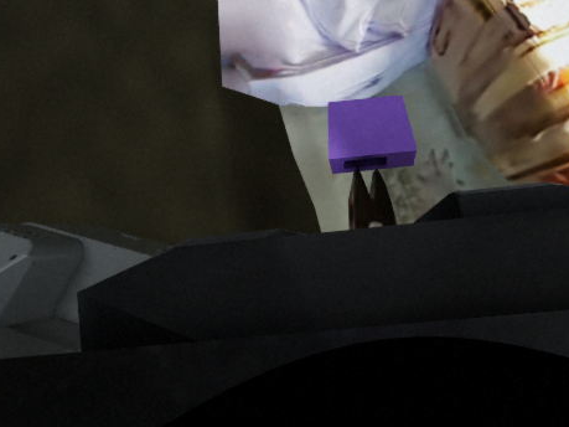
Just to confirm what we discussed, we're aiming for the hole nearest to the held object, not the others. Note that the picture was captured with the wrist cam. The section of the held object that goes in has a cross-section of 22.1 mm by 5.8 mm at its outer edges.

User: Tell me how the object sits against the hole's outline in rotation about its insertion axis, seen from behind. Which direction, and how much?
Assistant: Clockwise, 24 degrees
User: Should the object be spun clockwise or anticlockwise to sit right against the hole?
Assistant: anticlockwise
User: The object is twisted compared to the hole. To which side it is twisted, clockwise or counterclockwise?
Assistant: Clockwise
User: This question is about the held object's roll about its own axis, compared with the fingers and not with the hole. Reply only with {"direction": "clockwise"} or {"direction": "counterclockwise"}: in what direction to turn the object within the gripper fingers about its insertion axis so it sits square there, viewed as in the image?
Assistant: {"direction": "counterclockwise"}
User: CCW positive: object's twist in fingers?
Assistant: -27°
